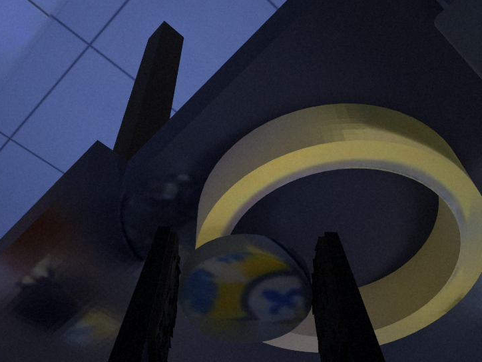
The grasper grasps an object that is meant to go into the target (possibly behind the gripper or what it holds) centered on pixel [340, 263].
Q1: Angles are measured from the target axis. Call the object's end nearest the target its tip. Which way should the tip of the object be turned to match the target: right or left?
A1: Left

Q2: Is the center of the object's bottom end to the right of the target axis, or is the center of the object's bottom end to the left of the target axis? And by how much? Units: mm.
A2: 33 mm left

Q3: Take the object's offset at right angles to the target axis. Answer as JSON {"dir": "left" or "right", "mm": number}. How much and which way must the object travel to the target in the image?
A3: {"dir": "right", "mm": 33}

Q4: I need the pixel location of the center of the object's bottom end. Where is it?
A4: (245, 277)

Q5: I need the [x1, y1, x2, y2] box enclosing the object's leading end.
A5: [182, 231, 308, 318]

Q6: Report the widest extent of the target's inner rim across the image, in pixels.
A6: 240

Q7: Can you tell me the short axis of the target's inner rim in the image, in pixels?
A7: 165

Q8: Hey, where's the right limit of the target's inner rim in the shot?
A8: (460, 249)

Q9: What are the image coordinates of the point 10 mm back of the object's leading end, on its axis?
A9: (245, 300)

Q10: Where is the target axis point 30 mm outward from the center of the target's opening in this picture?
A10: (357, 335)

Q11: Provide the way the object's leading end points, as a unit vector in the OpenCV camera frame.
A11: [0.03, -0.58, 0.81]

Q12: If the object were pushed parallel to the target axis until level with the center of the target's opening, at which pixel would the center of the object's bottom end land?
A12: (244, 266)

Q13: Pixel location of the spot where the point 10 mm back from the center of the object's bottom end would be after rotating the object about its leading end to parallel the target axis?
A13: (246, 300)
